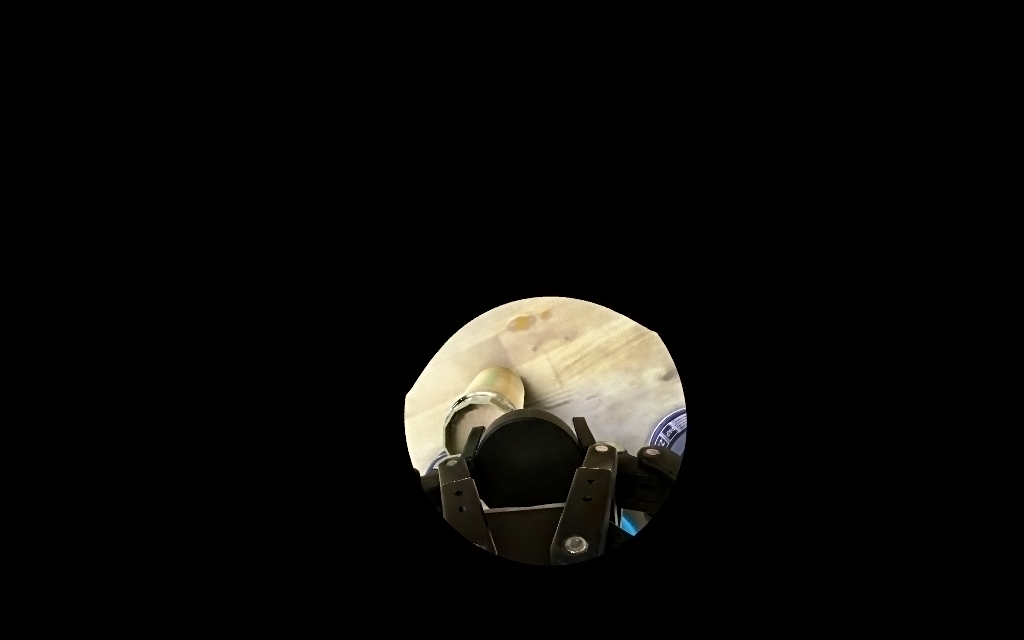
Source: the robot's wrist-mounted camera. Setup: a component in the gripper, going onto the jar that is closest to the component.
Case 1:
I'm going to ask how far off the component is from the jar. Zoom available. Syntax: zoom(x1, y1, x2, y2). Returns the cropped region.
zoom(430, 280, 770, 620)
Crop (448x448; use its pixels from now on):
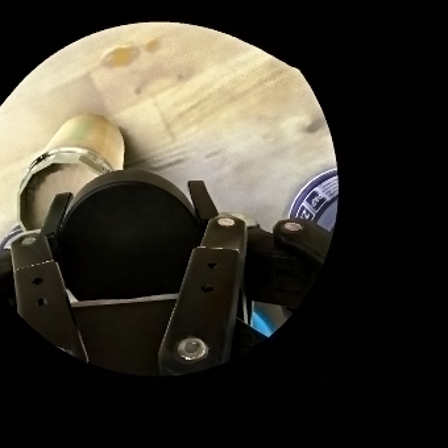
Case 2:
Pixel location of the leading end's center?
(130, 235)
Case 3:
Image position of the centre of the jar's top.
(65, 208)
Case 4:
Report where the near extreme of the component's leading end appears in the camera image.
(145, 169)
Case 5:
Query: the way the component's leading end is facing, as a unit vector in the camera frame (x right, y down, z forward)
[0.07, -0.06, 1.00]
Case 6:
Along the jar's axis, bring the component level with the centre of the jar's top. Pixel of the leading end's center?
(131, 205)
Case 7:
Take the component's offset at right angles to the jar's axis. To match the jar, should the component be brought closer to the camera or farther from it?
Farther
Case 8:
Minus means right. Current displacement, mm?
-27.5 mm
